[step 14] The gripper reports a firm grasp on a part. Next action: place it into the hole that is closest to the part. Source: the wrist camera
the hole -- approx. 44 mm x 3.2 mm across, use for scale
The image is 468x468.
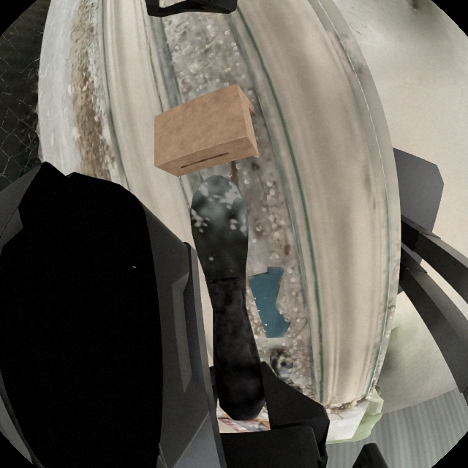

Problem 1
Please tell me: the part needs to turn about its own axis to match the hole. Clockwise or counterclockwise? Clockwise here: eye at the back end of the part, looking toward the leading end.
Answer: Counterclockwise
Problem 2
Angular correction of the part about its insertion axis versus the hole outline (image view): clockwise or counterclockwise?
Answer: counterclockwise
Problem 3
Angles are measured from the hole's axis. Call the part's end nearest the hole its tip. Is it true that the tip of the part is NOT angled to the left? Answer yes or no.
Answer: yes
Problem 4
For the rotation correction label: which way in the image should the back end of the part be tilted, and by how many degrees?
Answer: Right, 2°
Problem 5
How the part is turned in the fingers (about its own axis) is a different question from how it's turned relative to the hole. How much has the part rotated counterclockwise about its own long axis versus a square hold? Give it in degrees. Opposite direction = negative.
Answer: -1
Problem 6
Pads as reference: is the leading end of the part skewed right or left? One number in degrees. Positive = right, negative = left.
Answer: 1
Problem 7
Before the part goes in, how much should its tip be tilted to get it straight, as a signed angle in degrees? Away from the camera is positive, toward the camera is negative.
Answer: -13°
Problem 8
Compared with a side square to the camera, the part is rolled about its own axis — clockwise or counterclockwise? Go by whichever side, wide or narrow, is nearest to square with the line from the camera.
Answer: Counterclockwise
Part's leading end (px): (214, 175)
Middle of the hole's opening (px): (202, 160)
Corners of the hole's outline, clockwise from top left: (178, 167), (227, 152), (229, 153), (180, 168)
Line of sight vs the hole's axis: 65°
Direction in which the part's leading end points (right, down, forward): [-0.12, -0.95, 0.30]
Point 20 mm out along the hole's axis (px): (205, 184)
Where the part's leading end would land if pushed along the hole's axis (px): (212, 160)
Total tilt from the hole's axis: 14°
